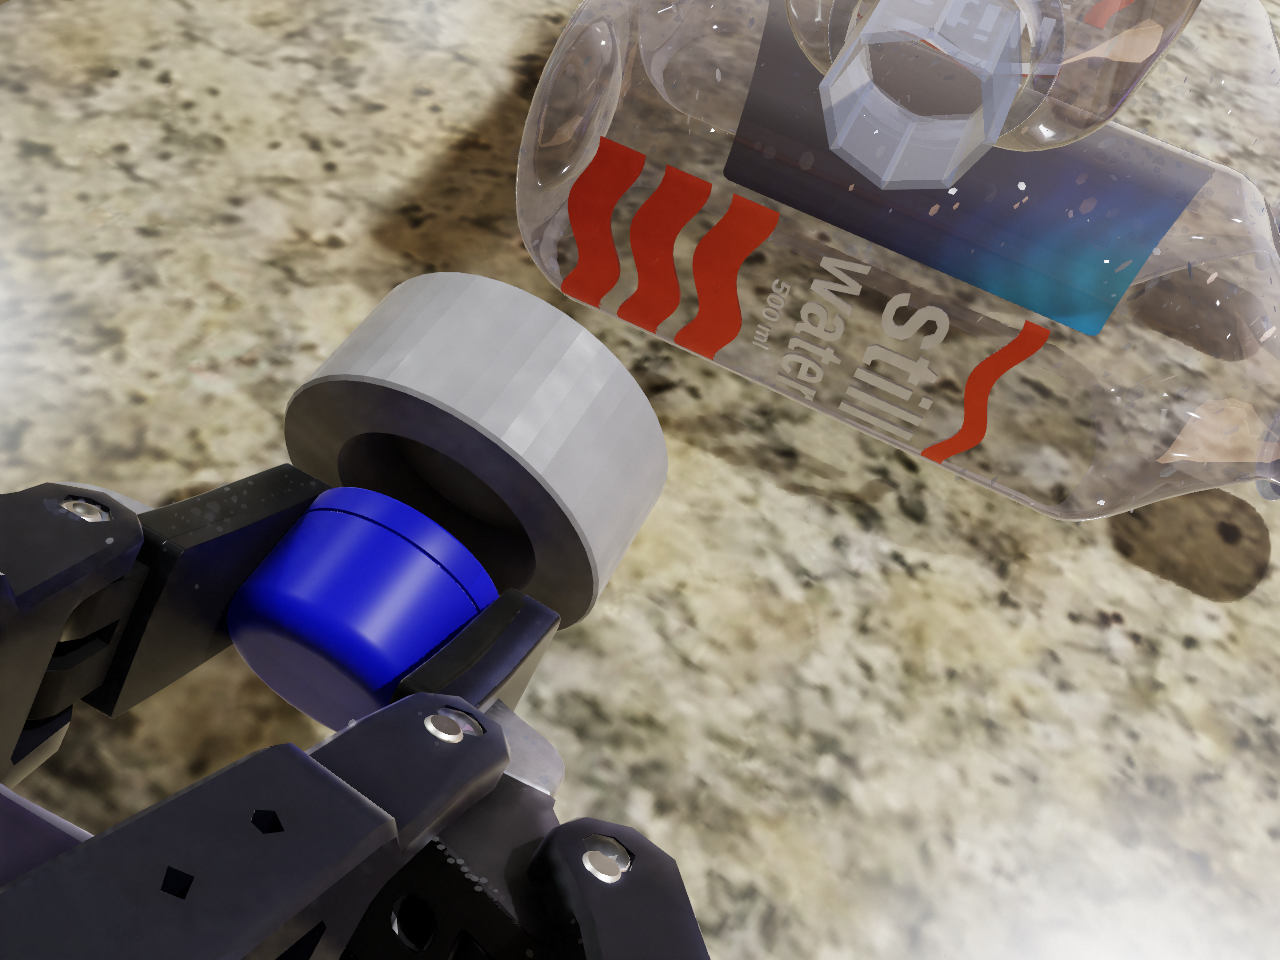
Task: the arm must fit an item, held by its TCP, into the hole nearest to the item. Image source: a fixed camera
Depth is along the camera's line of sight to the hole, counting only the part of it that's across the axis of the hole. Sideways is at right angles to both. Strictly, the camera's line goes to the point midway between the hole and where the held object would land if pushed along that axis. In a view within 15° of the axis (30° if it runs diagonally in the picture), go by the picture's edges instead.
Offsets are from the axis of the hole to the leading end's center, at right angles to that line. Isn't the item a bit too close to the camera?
Yes
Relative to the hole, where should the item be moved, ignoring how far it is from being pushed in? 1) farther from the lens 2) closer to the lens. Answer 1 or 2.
1
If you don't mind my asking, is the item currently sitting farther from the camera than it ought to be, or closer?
closer
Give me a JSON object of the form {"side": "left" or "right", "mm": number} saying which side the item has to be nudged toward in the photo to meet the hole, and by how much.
{"side": "left", "mm": 0.8}
